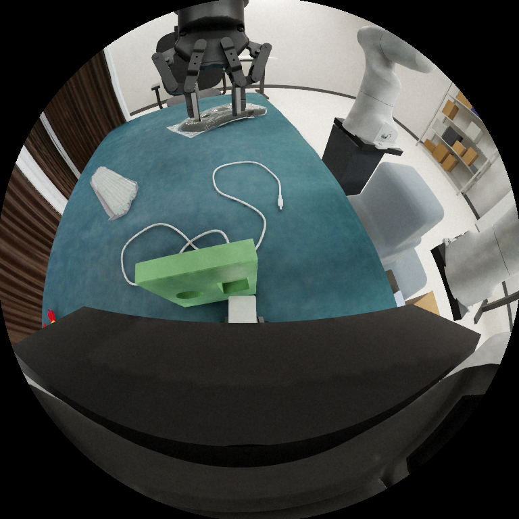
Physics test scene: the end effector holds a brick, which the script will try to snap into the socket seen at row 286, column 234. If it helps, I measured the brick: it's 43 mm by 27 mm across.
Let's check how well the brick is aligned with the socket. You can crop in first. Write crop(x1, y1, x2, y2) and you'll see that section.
crop(190, 250, 290, 350)
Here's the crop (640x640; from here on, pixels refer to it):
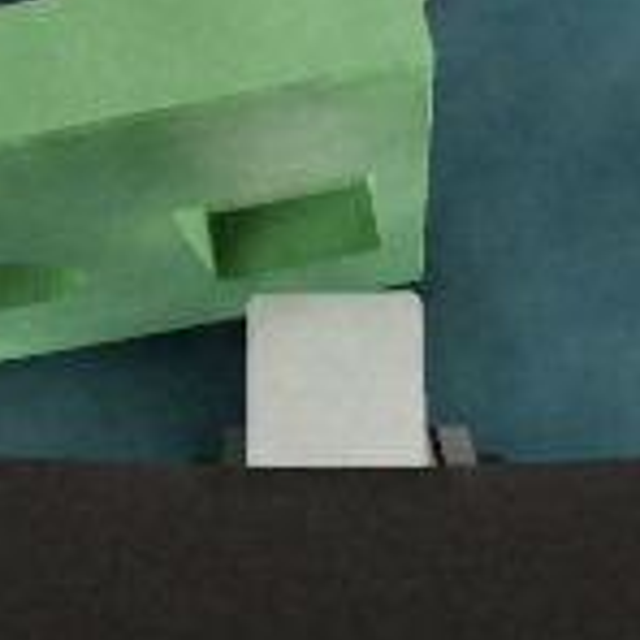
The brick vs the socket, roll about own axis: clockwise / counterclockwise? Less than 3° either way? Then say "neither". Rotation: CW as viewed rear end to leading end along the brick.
neither
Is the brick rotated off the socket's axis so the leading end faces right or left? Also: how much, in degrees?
11° right
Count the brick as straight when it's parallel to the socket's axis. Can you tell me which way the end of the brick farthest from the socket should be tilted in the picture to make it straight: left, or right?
Right
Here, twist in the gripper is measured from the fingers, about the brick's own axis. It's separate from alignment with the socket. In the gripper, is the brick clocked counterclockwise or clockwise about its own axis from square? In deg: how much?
5° counterclockwise
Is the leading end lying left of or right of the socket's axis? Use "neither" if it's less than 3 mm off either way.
Right
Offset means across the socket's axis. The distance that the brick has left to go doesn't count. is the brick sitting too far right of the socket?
yes
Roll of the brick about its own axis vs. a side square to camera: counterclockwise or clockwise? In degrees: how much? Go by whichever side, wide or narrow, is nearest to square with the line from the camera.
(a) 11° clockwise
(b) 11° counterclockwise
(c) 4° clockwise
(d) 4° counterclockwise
d
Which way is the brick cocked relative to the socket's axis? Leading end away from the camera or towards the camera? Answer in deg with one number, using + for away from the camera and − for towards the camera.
1
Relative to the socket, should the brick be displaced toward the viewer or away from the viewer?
Toward the viewer
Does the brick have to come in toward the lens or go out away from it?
in
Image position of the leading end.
(343, 319)
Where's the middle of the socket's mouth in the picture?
(287, 233)
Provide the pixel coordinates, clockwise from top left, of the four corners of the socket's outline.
(168, 212), (375, 170), (381, 249), (218, 282)
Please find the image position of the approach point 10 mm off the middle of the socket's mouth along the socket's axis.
(299, 296)
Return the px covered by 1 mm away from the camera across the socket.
1.7
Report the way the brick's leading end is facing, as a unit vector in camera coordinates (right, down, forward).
[-0.03, -0.91, 0.42]
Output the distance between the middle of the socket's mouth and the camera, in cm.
17.8 cm
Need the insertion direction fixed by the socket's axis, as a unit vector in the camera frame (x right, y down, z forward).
[-0.22, -0.90, 0.38]
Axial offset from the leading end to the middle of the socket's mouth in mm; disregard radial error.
10 mm
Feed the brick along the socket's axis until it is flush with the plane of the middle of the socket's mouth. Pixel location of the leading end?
(331, 262)
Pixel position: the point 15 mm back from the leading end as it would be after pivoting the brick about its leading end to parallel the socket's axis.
(361, 404)
